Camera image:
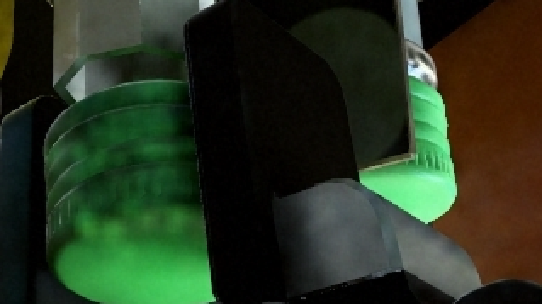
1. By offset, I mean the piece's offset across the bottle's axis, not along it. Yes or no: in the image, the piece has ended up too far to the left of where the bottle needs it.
No

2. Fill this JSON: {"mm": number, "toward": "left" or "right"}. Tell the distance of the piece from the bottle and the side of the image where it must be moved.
{"mm": 2, "toward": "left"}

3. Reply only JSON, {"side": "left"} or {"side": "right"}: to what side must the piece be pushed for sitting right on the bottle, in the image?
{"side": "left"}

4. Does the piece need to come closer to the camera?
No.

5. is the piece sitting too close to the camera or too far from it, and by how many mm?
too close to the camera, 2 mm

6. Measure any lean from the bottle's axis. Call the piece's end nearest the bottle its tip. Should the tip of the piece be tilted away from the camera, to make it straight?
No
